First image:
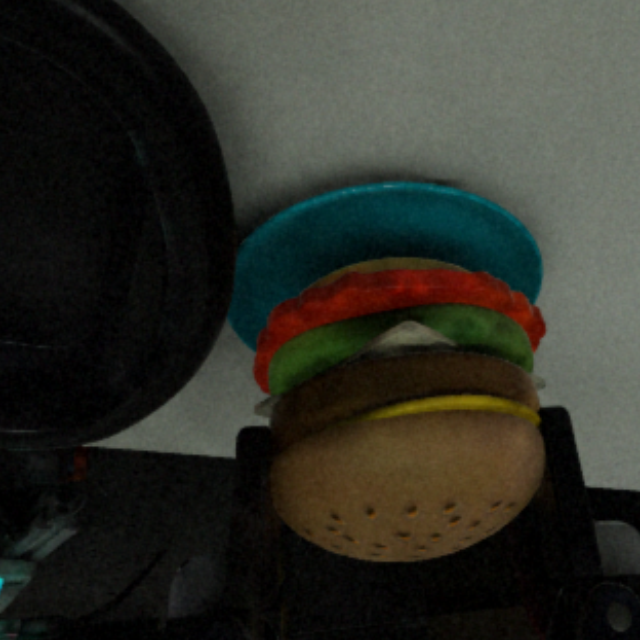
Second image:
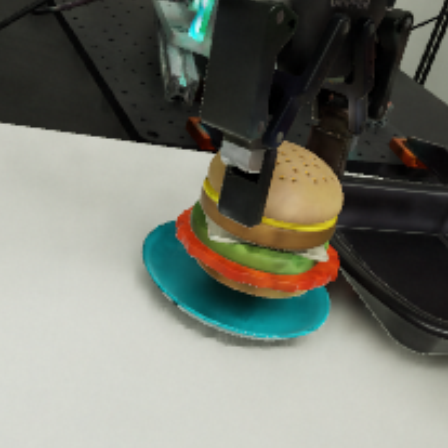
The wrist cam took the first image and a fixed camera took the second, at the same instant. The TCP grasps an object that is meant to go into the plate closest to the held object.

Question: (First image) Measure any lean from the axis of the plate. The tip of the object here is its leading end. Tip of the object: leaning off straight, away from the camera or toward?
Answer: Toward
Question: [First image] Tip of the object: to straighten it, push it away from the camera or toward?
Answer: Away
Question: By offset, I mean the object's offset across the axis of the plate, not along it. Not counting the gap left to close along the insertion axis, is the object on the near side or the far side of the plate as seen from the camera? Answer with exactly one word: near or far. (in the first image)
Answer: near
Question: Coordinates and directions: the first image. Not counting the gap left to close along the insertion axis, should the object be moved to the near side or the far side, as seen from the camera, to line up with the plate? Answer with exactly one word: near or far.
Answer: far
